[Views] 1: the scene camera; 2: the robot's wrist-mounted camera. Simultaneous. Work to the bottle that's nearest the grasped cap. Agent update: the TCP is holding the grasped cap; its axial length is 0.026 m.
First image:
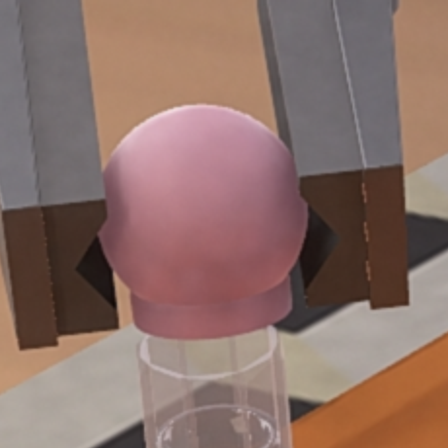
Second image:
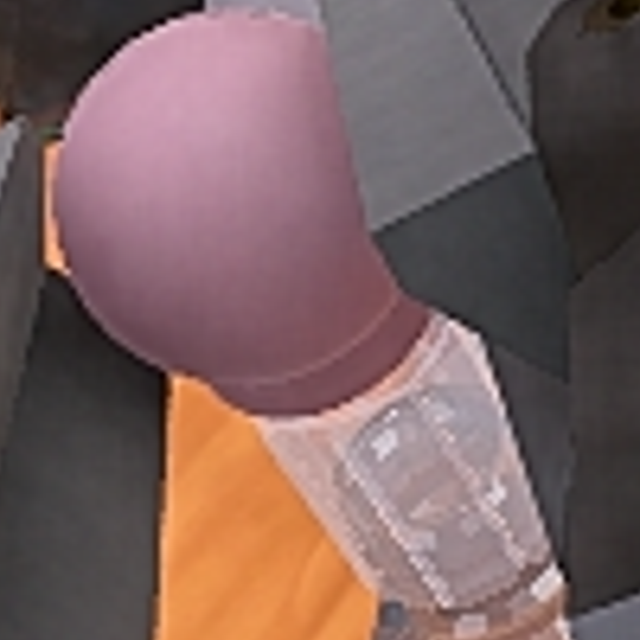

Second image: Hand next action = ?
Tilt the grasped cap's rear end 9.9 deg away from the camera, pivoting on its leading end. Shift the grasped cap 0.8 mm right. Then push it straight on.
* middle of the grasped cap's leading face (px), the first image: (212, 314)
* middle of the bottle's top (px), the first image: (209, 344)
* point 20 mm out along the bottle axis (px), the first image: (195, 197)
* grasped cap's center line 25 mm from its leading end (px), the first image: (191, 115)
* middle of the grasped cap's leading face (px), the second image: (316, 309)
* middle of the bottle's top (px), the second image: (349, 341)
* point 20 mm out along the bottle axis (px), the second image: (221, 141)
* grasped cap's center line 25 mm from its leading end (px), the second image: (157, 80)
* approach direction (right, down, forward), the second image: [0.46, 0.70, 0.54]
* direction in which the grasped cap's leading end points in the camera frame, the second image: [0.43, 0.60, 0.68]
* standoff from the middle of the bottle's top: 4.0 mm
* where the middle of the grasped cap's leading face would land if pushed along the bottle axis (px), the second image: (340, 347)
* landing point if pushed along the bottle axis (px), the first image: (215, 343)
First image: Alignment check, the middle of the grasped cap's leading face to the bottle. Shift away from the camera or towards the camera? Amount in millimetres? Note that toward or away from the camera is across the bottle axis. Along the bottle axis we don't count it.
towards, 0.1 mm
